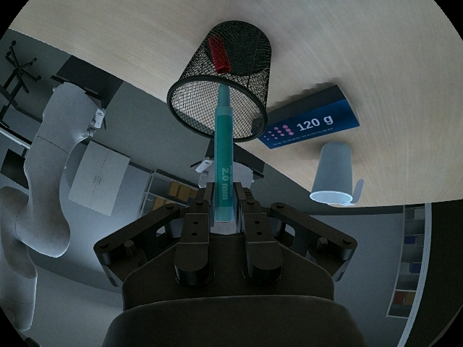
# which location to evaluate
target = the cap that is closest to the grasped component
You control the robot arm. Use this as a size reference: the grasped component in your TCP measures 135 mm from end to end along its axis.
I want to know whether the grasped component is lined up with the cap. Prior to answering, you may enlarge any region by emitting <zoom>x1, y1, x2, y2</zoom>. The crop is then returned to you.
<zoom>180, 40, 280, 140</zoom>
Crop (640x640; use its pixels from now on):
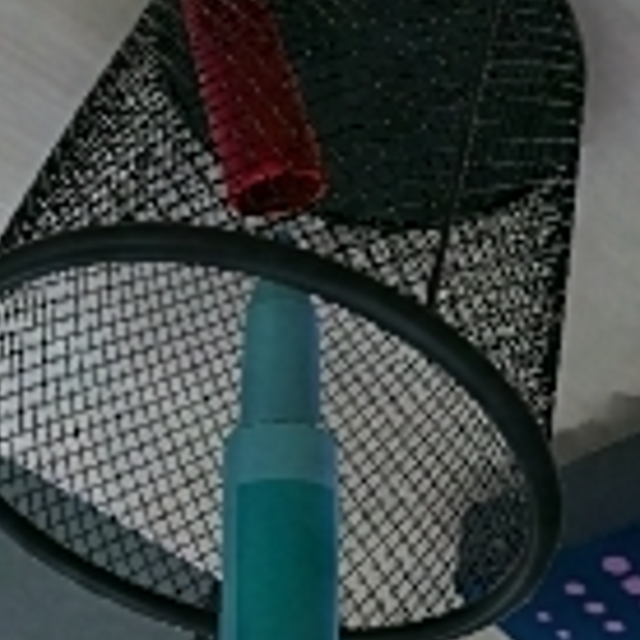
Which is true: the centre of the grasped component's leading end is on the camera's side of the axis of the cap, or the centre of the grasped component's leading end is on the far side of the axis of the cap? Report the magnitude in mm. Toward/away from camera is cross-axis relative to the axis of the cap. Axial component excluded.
Camera's side, 8.9 mm
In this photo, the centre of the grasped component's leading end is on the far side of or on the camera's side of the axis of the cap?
Camera's side
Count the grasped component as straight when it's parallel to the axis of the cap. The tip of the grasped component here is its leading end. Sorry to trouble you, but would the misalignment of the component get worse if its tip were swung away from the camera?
Yes
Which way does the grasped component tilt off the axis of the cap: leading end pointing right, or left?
Right
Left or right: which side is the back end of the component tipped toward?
Left
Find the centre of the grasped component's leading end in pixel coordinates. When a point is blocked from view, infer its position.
(282, 233)
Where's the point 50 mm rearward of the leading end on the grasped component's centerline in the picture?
(279, 539)
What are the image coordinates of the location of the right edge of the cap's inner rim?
(321, 184)
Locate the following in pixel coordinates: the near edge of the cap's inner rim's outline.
(274, 176)
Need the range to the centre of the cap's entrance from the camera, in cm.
19.8 cm
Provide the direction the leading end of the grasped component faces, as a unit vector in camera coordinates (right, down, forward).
[-0.01, -1.00, 0.03]
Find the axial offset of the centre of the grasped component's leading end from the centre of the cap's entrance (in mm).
11.1 mm
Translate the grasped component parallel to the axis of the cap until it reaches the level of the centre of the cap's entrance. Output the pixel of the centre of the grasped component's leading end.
(265, 173)
